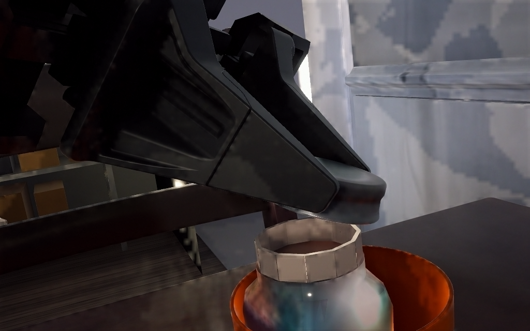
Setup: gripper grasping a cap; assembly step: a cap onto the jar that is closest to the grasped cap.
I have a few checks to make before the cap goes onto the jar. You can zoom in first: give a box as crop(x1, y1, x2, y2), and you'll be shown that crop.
crop(220, 121, 430, 331)
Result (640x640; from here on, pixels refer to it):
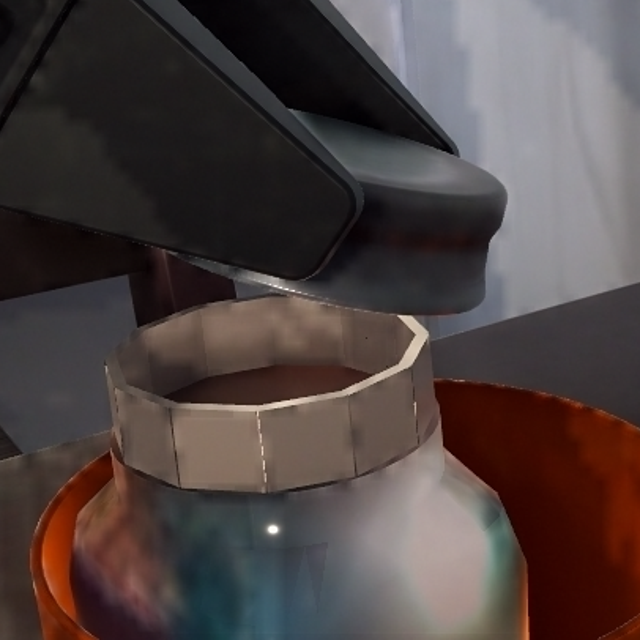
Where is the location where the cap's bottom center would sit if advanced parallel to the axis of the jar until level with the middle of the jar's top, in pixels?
[308, 317]
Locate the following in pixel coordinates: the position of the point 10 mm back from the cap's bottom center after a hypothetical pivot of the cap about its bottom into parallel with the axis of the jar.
[292, 166]
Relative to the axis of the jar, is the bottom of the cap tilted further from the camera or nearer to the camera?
Nearer
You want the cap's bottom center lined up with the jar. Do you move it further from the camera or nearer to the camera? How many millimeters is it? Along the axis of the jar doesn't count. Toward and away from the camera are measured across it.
Nearer, 7.9 mm
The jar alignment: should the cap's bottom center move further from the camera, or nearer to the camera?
Nearer
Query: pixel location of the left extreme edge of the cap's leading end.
[122, 210]
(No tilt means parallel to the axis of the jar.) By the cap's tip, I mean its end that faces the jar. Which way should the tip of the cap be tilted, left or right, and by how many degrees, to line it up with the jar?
Right, 19 degrees
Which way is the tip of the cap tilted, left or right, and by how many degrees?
Left, 19 degrees
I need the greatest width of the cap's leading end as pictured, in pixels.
371 px
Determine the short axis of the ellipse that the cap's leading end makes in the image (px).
86 px
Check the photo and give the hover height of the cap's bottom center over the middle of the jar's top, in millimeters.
8.1 mm
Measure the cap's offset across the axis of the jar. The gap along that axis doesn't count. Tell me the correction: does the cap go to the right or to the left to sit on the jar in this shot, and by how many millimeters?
To the left, 5.4 millimeters
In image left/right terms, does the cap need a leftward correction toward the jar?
Yes
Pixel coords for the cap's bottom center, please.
[301, 250]
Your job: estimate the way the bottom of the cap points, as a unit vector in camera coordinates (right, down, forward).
[-0.21, 0.96, 0.18]
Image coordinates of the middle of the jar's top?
[263, 345]
